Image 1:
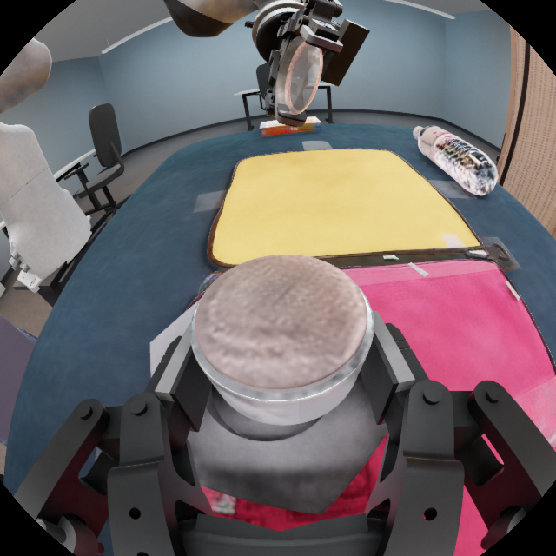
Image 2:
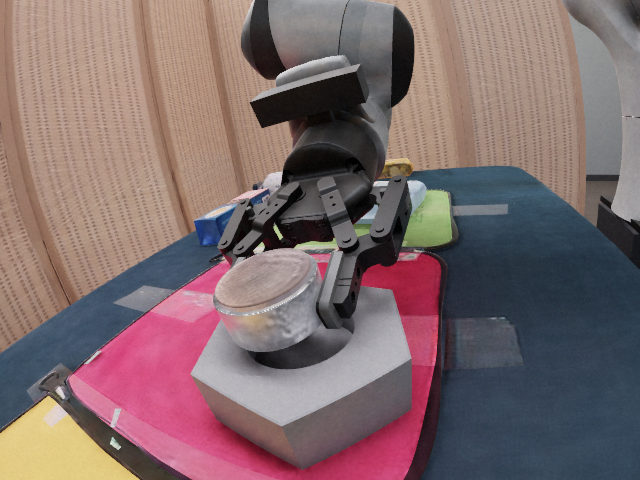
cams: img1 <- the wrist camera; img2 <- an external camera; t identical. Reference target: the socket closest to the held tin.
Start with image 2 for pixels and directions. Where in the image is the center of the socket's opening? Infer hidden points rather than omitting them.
x=299, y=331
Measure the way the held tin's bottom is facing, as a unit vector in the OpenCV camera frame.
[0.27, 0.87, 0.41]
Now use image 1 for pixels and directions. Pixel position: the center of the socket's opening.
x=266, y=368
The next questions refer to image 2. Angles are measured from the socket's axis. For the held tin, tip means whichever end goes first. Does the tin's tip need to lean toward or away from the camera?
It needs to lean toward the camera.
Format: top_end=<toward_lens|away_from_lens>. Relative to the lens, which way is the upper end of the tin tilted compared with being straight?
top_end=toward_lens
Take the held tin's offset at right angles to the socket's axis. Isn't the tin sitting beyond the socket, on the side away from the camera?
Yes
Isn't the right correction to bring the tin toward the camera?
Yes
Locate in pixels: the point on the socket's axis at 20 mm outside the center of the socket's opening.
x=291, y=301
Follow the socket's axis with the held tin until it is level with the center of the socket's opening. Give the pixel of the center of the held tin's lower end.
x=283, y=331
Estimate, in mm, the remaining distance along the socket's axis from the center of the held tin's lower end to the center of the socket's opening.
12 mm
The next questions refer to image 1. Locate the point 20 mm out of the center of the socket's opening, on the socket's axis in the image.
x=257, y=349
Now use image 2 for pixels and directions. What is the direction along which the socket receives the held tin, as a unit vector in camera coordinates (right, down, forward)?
[0.18, 0.93, 0.33]
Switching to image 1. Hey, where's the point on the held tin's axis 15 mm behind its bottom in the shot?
x=282, y=330
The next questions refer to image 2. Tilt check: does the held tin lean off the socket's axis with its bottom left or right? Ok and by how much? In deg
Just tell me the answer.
Right, 6.3 deg
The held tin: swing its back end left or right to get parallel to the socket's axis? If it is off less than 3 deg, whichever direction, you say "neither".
Right
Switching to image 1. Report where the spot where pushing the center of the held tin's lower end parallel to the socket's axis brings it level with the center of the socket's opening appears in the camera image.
x=287, y=363
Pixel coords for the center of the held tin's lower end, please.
x=284, y=352
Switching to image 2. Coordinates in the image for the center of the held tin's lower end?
x=278, y=314
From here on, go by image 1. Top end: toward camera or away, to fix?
toward
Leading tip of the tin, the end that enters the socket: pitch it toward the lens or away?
Away
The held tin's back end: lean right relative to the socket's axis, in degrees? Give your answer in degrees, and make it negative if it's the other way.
4.9
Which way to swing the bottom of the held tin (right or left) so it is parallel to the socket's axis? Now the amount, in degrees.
Right, 4.9 deg
